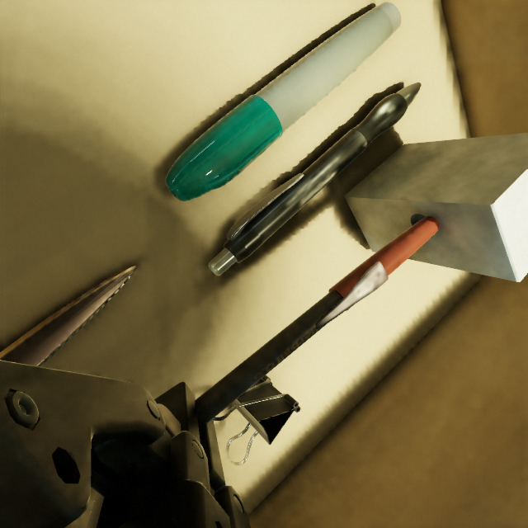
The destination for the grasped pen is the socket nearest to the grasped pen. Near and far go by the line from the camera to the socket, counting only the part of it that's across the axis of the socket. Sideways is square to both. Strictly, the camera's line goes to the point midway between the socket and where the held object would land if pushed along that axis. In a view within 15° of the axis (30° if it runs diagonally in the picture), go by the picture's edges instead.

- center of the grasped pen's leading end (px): (432, 222)
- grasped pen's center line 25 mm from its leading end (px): (392, 255)
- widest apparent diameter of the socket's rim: 30 px
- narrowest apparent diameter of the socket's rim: 17 px
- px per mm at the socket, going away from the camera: 1.3
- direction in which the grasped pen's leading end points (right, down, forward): [0.77, -0.57, 0.29]
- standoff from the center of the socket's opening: 0.8 mm
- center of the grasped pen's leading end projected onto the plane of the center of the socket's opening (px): (433, 221)
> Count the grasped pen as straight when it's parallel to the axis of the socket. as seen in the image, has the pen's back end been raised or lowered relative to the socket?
it's been raised.
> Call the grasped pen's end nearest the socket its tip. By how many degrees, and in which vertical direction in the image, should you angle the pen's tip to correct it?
4° up
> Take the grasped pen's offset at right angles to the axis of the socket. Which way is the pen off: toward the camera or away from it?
Toward the camera, 7.4 mm.
